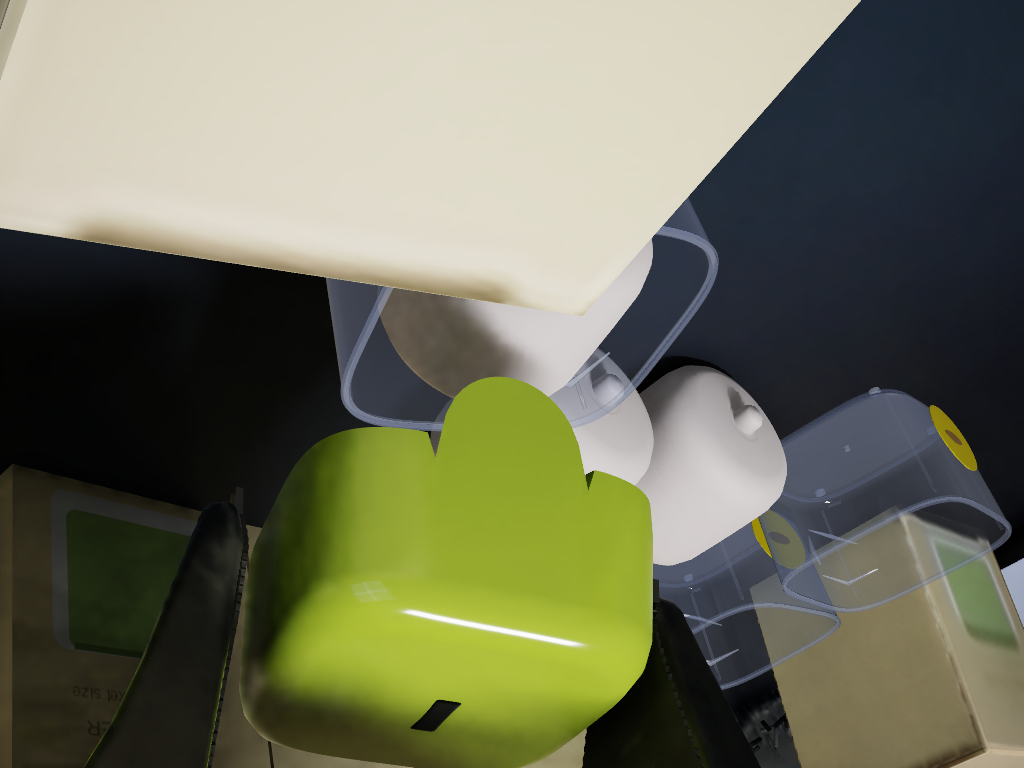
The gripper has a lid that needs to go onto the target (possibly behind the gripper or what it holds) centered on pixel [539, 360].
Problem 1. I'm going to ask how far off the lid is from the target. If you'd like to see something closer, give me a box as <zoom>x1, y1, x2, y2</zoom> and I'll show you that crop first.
<zoom>220, 190, 790, 760</zoom>
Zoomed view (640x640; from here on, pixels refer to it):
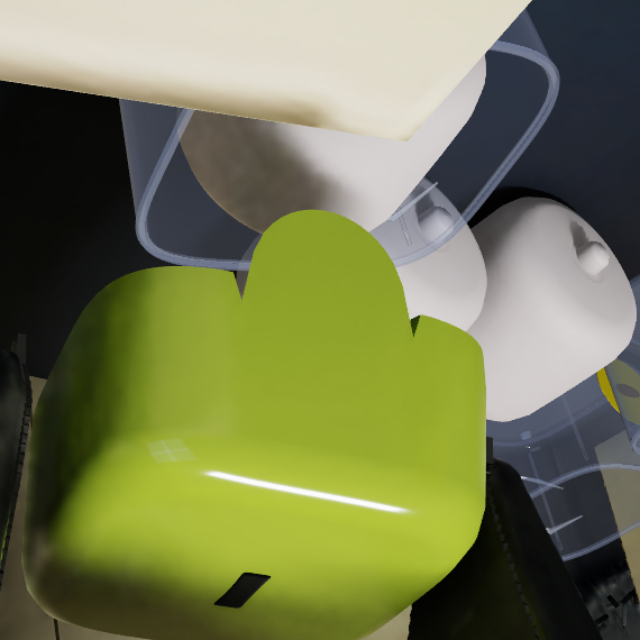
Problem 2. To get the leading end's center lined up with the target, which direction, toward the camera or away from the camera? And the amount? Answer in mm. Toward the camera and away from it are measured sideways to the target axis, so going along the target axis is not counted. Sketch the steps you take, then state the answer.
Leading end at x=252, y=324, target at x=359, y=191
Gap along the axis ≈ 16.0 mm
Pushed straight on, it lands at x=225, y=209
Its miss has a component of 16.6 px toward the camera
Scale that way ≈ 4.69 px/mm
Offset = 16.6 / 4.69 = 3.5 mm
Final answer: away, 3.5 mm
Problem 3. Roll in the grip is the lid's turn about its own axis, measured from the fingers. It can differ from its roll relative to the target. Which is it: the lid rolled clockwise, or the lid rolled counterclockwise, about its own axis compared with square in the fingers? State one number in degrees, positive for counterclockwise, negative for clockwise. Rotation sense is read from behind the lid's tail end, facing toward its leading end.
0
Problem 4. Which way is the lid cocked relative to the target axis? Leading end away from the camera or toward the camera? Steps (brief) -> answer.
If it were straight, the lid would be seen about 61° from end-on
It's seen about 58° from end-on
Its tail end leans 61 - 58 = 3° toward the camera, so its leading end points away from the camera
Final answer: away
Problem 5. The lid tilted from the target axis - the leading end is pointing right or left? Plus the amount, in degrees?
right, 13°
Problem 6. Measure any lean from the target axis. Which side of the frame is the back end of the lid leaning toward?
Left
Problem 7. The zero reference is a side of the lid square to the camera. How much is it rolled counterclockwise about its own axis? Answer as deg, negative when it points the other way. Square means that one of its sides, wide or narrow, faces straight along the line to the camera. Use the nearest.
-18
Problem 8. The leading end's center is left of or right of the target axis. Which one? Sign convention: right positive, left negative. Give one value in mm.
-16.0
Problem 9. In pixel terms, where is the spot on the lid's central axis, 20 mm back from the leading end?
x=245, y=489
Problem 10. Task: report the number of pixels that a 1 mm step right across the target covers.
8.3
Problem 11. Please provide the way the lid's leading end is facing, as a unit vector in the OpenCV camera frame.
[0.00, -0.81, 0.59]
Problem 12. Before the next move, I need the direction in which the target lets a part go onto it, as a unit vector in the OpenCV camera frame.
[-0.23, -0.81, 0.55]
